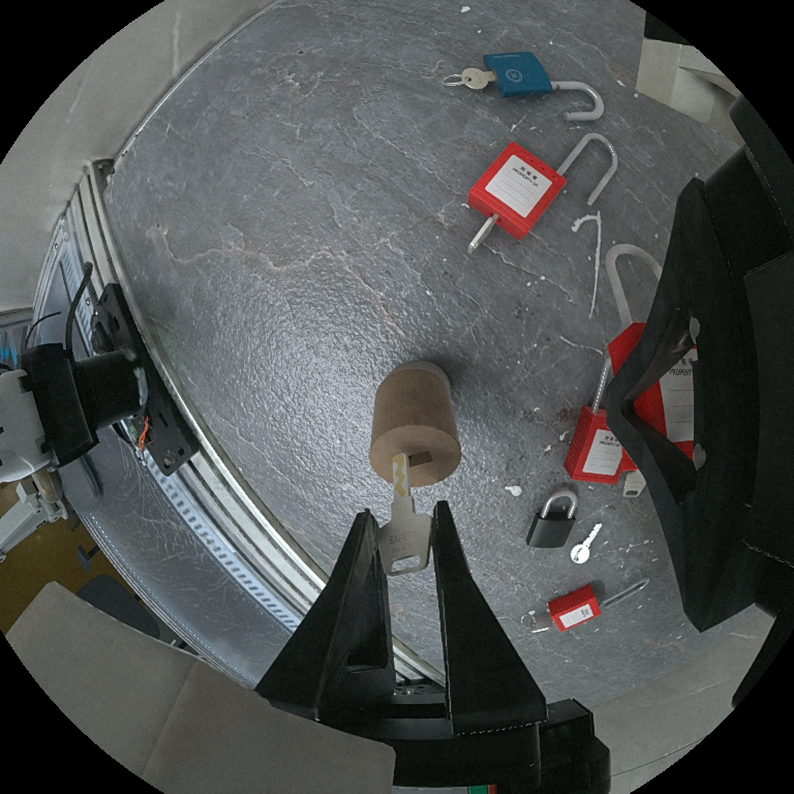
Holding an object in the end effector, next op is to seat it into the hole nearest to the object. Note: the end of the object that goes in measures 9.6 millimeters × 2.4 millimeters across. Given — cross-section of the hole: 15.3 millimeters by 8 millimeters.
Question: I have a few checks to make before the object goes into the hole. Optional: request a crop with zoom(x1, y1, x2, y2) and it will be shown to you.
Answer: zoom(310, 390, 470, 550)
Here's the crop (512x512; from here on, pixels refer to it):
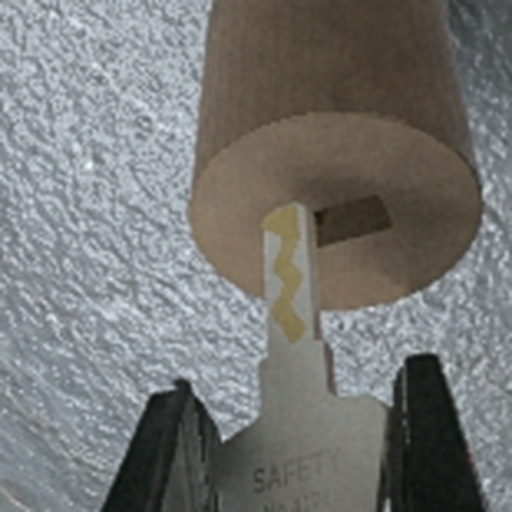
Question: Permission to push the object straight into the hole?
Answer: No. Swing the object's tail end 5° toward the viewer, pivoting on its leading end. Turn it 11° clockwise, as seen from its tail end. Shift the object 0.71 cm to the right and 0.94 cm away from the viewer. Then push it straight in.
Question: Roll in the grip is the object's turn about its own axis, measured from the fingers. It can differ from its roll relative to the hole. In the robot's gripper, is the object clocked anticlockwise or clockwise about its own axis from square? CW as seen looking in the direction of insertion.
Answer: Anticlockwise
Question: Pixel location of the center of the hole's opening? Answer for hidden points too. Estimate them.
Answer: (337, 224)
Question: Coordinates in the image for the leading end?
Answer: (286, 210)
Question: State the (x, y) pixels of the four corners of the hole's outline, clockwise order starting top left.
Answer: (278, 220), (378, 193), (395, 227), (298, 253)
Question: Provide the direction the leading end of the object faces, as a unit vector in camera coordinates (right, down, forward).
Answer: [-0.03, -0.66, 0.75]
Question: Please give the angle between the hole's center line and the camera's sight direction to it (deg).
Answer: 48
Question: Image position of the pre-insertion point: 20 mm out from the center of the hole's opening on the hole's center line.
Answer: (342, 334)
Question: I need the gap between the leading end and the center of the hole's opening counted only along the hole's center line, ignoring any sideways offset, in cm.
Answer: 0.56
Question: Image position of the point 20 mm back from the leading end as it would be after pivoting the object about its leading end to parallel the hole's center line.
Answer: (286, 328)
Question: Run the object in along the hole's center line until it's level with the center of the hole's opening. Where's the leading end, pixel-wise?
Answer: (286, 180)
